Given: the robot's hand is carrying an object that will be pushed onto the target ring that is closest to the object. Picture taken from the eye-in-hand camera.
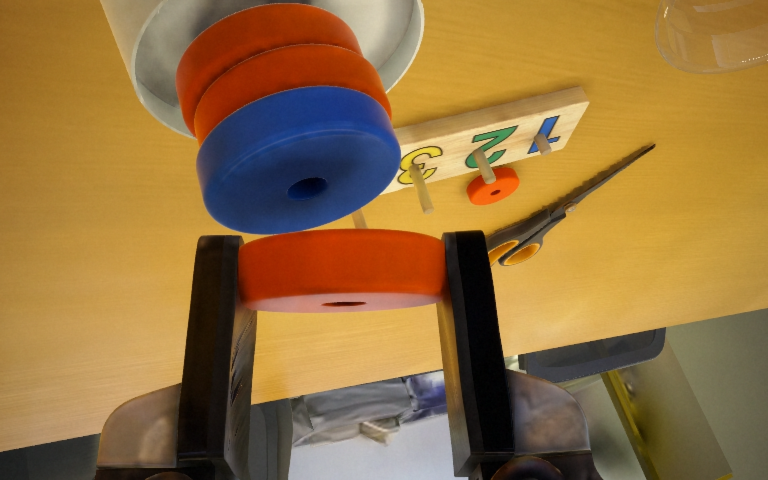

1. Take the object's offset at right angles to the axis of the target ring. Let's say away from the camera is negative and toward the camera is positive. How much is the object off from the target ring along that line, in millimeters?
+1.4 mm
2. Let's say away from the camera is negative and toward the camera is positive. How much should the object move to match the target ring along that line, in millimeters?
-1.4 mm
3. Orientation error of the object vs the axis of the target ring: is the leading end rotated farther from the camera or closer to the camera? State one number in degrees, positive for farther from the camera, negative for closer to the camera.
-12
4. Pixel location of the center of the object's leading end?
[342, 247]
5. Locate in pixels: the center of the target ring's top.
[308, 189]
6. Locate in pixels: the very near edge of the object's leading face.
[329, 226]
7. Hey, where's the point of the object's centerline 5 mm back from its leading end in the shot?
[343, 276]
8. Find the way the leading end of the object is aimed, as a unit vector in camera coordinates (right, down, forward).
[-0.04, -0.98, 0.18]
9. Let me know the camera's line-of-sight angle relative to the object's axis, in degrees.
80°
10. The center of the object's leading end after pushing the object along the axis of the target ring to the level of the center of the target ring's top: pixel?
[320, 181]
